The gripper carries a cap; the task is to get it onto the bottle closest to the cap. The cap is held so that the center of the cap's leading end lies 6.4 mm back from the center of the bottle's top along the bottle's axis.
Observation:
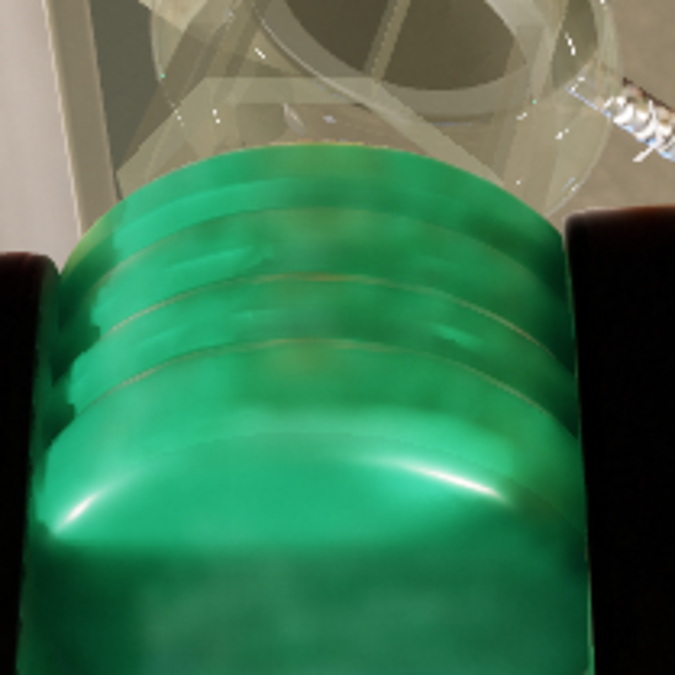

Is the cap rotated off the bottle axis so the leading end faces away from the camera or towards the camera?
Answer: Towards
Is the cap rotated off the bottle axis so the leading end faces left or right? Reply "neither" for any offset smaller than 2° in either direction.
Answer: Left
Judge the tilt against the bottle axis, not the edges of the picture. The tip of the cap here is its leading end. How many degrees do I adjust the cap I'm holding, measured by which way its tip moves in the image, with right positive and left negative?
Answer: 12°
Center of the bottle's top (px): (318, 241)
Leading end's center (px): (330, 331)
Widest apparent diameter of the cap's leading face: 554 px
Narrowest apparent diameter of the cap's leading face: 372 px
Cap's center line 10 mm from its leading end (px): (323, 499)
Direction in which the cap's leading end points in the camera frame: [-0.02, -0.76, 0.65]
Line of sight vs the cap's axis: 48°
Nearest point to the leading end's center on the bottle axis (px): (288, 324)
